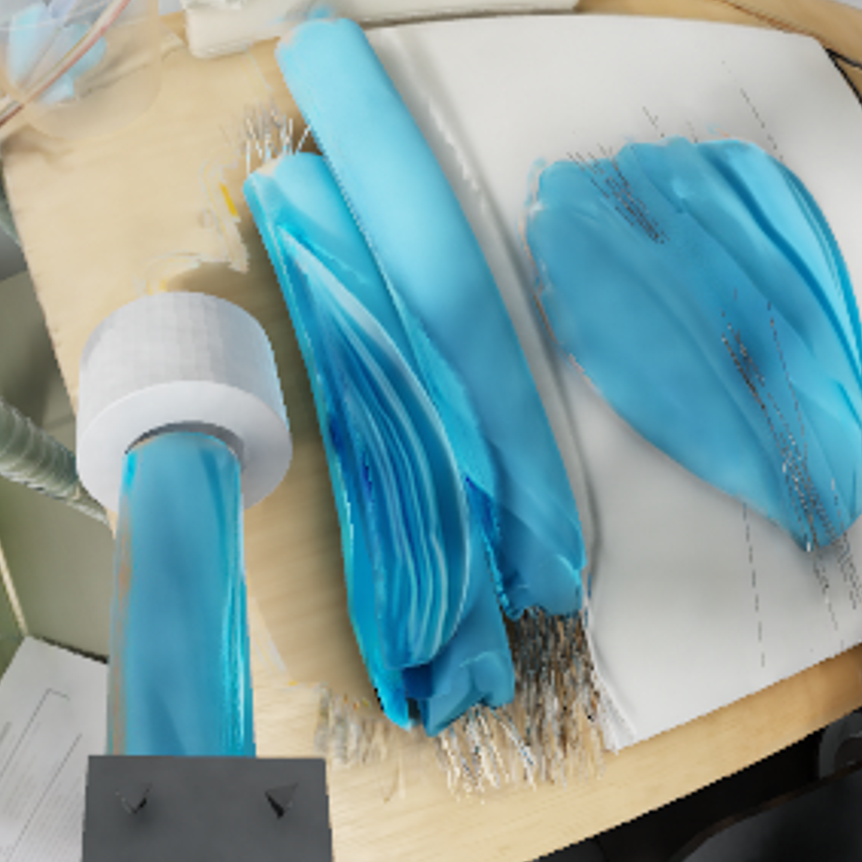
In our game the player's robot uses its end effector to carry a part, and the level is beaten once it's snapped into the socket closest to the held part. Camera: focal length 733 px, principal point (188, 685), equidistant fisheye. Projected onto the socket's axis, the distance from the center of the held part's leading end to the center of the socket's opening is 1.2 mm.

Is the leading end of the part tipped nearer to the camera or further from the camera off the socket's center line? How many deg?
Nearer, 1°
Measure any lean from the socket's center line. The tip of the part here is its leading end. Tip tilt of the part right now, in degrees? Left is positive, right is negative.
-3°
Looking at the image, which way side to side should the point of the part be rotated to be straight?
Left
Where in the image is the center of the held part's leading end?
(180, 465)
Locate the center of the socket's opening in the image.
(185, 462)
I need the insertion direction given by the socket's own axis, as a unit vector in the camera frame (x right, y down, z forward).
[-0.07, -0.91, 0.41]
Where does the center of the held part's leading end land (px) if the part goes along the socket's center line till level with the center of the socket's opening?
(180, 462)
